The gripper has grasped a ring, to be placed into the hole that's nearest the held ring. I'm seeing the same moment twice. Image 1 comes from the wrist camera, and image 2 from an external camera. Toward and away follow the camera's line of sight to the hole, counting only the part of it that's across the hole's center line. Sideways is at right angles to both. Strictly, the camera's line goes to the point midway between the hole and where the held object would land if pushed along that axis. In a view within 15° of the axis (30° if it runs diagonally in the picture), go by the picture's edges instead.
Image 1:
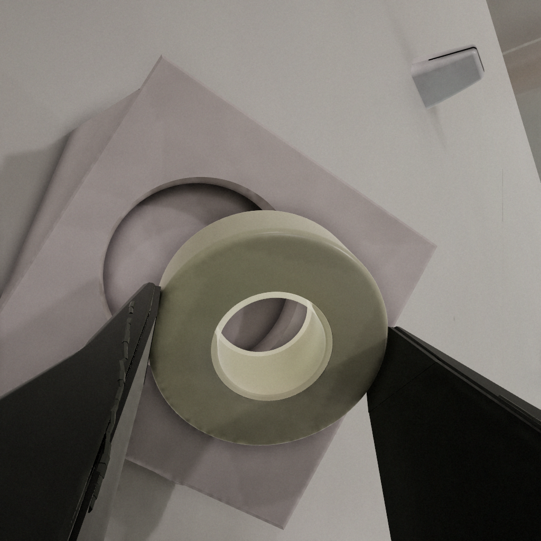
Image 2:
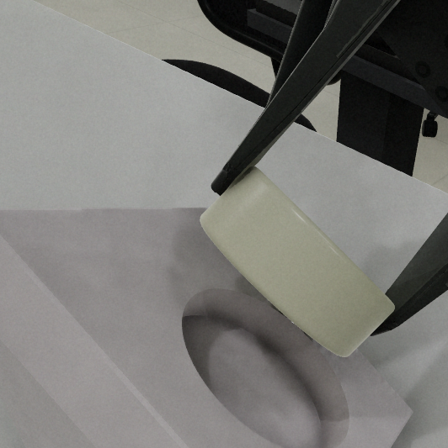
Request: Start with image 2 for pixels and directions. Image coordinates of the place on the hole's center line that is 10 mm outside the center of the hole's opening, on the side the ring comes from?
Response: (300, 341)
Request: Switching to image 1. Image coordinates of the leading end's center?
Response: (261, 310)
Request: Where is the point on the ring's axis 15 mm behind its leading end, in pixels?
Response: (270, 341)
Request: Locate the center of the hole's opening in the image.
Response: (205, 278)
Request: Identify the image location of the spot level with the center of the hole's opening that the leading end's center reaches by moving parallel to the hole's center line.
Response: (249, 303)
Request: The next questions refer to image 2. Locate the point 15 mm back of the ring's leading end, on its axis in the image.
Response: (319, 246)
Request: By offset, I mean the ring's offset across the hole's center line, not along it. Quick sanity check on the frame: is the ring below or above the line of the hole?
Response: Above
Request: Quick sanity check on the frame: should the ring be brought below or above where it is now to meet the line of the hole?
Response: Below
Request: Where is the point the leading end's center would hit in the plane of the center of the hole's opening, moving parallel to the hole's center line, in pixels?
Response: (238, 327)
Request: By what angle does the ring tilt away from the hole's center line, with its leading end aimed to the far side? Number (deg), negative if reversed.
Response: -18
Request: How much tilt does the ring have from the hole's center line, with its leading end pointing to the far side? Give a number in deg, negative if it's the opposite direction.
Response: -18
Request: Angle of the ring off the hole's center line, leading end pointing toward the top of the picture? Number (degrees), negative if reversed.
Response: -1
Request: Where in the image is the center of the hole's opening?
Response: (273, 366)
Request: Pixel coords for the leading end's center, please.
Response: (275, 290)
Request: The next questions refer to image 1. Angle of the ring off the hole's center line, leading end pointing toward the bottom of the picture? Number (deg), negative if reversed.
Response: -17
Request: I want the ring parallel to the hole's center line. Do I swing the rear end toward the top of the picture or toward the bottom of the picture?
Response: up
